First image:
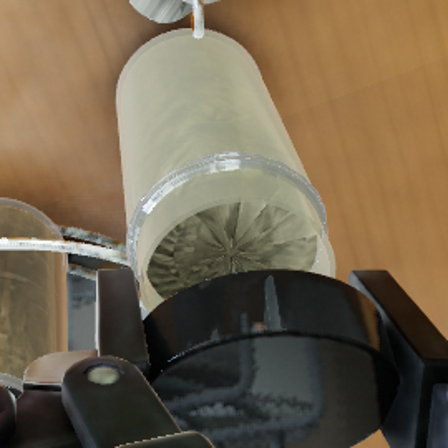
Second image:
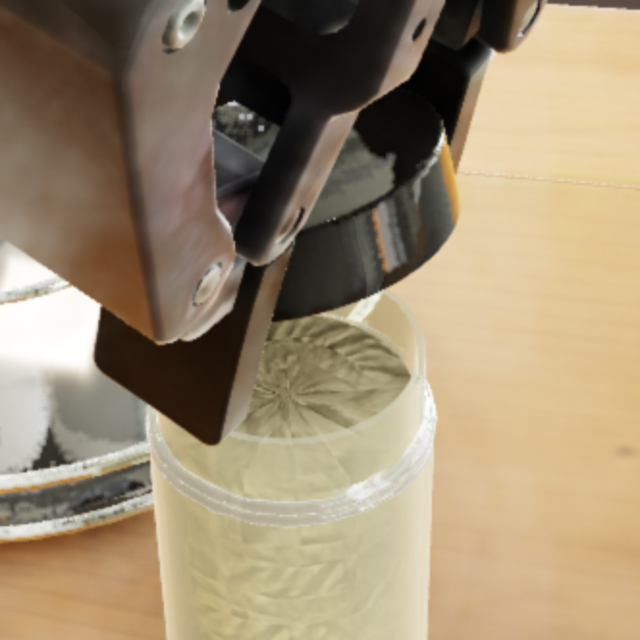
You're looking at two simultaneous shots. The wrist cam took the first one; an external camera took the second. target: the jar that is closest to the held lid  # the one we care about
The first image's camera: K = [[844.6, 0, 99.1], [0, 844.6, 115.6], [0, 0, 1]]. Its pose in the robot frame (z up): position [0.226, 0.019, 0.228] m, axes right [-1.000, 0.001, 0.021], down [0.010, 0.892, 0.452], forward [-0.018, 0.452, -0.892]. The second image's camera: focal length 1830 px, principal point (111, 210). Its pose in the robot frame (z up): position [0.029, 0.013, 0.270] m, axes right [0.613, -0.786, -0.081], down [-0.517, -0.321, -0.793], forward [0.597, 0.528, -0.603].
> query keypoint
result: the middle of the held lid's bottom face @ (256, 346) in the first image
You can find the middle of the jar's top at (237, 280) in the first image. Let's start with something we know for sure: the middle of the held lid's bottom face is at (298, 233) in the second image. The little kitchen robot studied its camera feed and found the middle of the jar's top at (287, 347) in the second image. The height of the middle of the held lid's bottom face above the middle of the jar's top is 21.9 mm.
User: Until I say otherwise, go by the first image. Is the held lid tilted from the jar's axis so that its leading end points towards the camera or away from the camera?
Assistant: Towards
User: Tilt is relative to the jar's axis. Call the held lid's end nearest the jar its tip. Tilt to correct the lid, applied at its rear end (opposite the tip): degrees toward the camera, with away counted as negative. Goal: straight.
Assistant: 14°
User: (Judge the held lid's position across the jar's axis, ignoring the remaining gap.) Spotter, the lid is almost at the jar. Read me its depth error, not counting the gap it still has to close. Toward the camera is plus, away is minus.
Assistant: +2.2 mm
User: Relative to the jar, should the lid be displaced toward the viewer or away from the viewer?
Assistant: Away from the viewer
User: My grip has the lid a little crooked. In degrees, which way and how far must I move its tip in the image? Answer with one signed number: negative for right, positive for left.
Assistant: 4°
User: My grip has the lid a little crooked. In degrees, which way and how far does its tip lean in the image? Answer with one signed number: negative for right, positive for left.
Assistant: -4°
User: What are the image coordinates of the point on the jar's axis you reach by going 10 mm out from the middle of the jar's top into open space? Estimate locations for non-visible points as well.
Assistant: (246, 312)
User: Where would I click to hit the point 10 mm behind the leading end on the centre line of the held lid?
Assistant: (264, 397)
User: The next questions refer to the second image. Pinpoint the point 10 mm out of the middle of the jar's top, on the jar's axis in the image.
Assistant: (285, 295)
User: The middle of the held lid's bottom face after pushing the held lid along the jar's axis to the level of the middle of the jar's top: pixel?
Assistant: (301, 351)
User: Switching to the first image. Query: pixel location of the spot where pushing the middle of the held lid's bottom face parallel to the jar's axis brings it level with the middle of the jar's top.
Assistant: (236, 271)
